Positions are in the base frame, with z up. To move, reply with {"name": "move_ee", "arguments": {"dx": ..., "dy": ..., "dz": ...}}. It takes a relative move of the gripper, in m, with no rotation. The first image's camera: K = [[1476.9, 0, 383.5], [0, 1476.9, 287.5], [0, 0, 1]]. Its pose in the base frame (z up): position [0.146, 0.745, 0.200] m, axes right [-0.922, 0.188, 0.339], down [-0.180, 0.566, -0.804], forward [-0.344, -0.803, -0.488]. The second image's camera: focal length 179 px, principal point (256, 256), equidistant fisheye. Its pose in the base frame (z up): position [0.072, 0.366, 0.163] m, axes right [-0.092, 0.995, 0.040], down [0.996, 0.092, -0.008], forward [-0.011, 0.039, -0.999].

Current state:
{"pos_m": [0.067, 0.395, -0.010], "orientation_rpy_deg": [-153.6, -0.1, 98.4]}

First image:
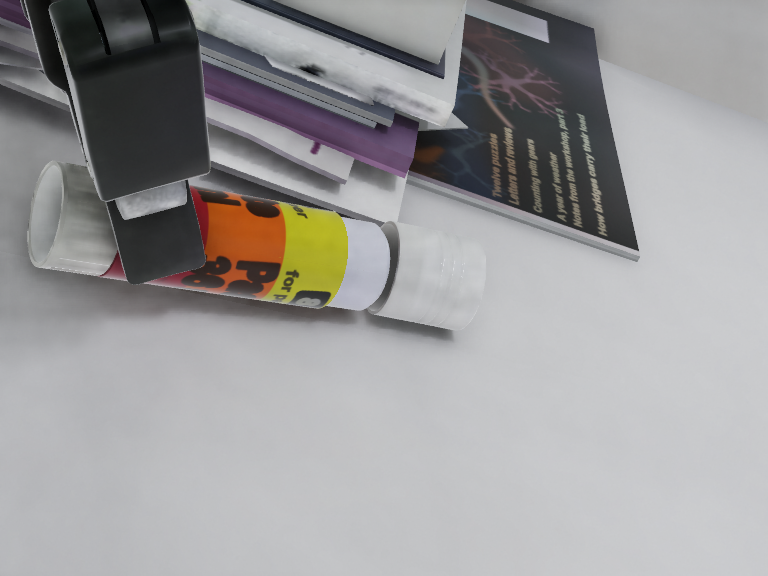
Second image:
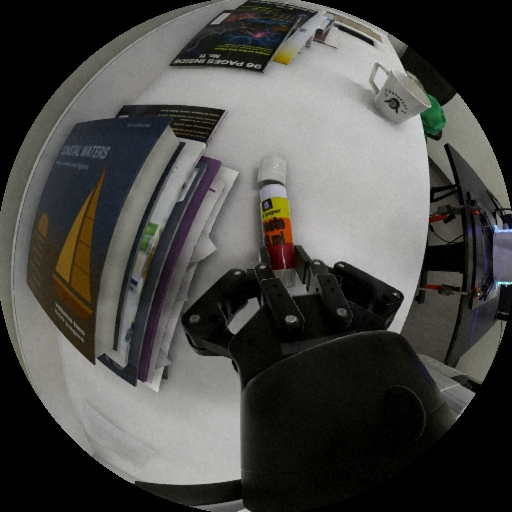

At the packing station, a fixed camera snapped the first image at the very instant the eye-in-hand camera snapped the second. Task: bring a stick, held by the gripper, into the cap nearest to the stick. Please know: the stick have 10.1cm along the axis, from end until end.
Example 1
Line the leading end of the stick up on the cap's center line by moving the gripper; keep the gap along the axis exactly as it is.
{"name": "move_ee", "arguments": {"dx": 0.000, "dy": -0.002, "dz": 0.000}}
